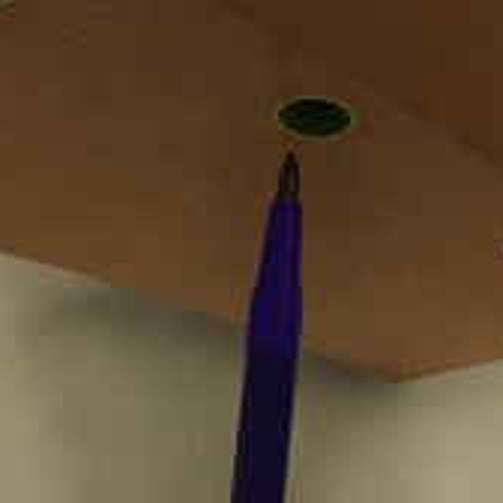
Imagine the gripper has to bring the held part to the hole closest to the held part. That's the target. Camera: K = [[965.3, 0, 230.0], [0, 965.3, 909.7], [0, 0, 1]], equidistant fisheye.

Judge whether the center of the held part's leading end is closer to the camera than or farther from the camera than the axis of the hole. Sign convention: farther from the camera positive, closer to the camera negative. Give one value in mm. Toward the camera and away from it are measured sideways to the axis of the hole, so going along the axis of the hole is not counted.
1.9
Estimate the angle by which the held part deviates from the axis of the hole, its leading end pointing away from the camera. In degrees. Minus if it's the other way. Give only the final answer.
0
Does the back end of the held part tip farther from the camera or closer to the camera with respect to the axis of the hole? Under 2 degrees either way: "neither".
neither
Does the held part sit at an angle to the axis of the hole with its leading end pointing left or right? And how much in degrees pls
Right, 1 degree
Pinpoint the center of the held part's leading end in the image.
[291, 154]
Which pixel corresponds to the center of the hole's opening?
[314, 118]
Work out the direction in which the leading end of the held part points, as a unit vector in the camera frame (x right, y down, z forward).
[0.10, -0.97, -0.20]
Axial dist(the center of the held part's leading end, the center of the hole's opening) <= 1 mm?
No
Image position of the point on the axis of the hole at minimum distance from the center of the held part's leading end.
[312, 143]
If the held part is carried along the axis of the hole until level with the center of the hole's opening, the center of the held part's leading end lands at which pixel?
[293, 129]
